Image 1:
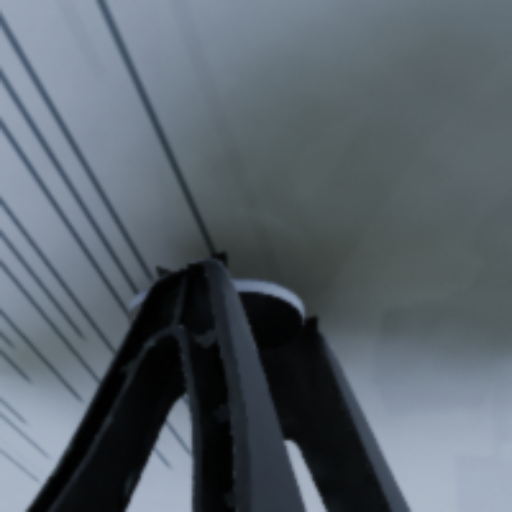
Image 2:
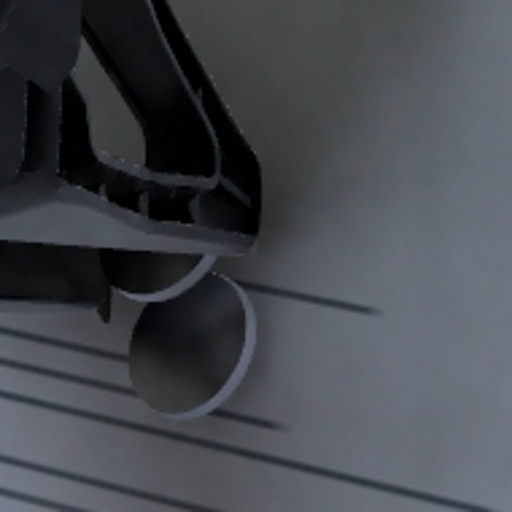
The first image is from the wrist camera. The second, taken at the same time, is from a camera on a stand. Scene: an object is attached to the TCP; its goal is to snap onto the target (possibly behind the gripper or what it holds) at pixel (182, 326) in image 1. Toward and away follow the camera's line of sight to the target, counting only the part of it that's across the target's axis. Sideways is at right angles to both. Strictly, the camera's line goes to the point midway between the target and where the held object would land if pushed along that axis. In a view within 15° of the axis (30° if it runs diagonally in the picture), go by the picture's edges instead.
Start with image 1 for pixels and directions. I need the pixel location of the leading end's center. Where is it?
(243,307)

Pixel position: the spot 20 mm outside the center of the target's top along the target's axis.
(164,429)

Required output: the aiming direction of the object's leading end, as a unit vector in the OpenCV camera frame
[0.03, -0.87, 0.49]

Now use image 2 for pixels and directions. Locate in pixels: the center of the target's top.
(185,342)

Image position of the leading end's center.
(172,236)

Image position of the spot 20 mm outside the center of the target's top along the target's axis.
(90,295)

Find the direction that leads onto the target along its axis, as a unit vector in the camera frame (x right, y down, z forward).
[0.62, 0.30, 0.73]

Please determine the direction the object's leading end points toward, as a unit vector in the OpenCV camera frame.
[0.57, 0.39, 0.72]

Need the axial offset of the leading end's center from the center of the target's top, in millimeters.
1 mm

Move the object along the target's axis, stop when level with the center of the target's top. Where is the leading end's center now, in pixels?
(176,238)

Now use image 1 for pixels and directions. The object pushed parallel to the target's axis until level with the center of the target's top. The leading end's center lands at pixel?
(244,302)

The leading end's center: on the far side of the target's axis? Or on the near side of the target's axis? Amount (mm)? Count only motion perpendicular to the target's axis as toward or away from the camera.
near side, 12 mm

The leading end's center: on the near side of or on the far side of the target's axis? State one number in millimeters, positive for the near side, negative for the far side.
12

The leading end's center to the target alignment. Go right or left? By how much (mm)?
left, 10 mm

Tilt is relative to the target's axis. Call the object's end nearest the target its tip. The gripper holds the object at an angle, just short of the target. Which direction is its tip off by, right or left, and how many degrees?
Left, 6 degrees

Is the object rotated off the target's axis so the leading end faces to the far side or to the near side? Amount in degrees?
far side, 1°
